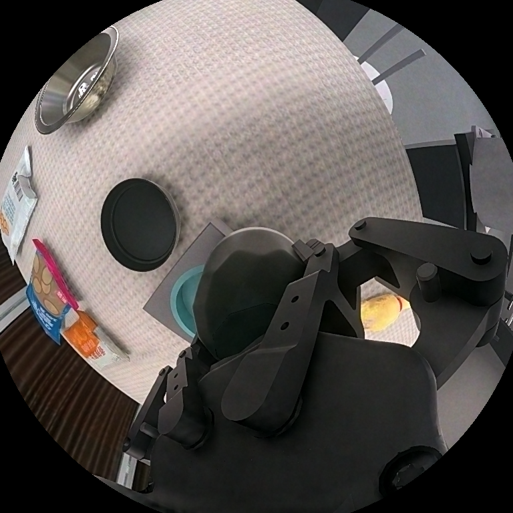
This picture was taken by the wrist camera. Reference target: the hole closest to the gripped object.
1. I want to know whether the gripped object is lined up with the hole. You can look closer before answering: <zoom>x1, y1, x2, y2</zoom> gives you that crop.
<zoom>40, 130, 320, 410</zoom>
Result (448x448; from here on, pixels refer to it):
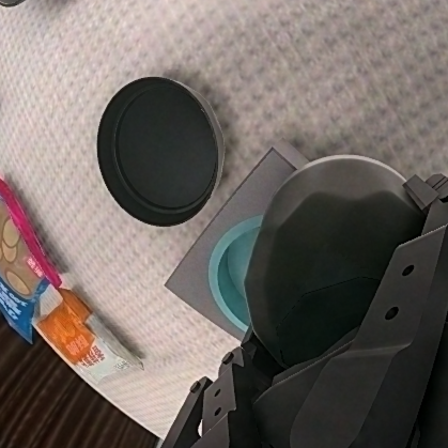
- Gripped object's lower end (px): [345, 236]
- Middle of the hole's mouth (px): [287, 290]
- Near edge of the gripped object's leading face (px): [356, 155]
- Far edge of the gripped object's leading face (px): [335, 300]
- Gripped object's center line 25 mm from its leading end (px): [348, 266]
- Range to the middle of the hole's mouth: 16.2 cm
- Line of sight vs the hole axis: 38°
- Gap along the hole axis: 3.8 mm
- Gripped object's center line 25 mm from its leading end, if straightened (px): [347, 265]
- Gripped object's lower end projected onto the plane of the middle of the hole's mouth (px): [344, 232]
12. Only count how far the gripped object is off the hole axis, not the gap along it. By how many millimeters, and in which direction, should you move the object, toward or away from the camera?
37.3 mm away from the camera
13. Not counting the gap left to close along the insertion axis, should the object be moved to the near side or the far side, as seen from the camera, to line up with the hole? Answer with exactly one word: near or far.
far
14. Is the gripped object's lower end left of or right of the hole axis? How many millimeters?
25.7 mm right
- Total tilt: 1°
